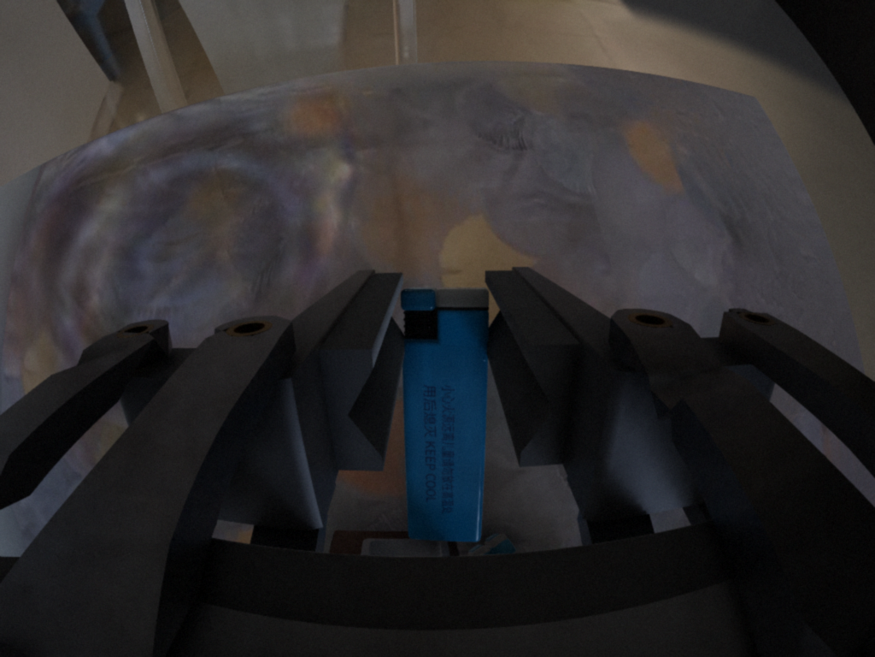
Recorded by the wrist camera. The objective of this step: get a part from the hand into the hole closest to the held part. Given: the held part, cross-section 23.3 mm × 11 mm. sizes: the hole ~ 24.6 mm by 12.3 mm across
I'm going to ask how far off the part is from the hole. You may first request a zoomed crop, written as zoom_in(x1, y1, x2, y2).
zoom_in(260, 290, 620, 650)
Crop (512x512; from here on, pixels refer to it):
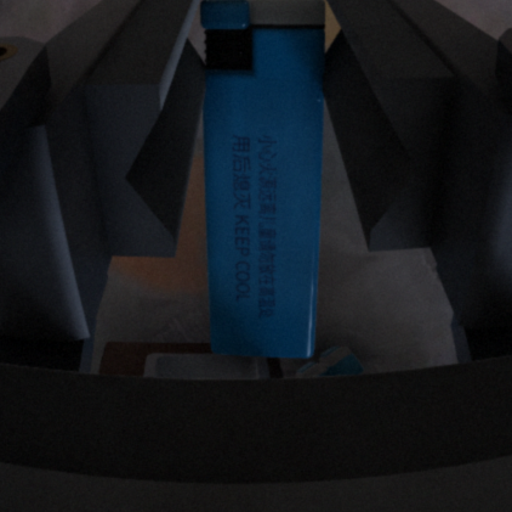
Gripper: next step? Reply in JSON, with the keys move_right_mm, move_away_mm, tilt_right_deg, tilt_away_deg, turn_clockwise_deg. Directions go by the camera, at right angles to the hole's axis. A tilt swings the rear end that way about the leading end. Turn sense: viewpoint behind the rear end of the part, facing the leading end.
{"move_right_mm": -13.4, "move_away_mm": 1.1, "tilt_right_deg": 1, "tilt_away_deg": 3, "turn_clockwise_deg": -9}
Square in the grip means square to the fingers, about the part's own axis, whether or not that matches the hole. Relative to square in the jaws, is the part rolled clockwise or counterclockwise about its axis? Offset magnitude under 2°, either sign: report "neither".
Clockwise
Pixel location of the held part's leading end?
(263, 345)
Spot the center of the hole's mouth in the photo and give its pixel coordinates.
(206, 370)
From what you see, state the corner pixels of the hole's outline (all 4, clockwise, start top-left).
(156, 356), (255, 355), (260, 384), (153, 385)
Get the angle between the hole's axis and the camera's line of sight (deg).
53
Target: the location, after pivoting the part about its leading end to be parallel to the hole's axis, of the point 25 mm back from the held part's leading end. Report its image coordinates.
(264, 250)
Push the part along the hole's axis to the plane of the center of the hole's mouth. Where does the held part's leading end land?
(262, 373)
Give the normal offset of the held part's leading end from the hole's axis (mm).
13.5
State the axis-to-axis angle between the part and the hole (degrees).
3
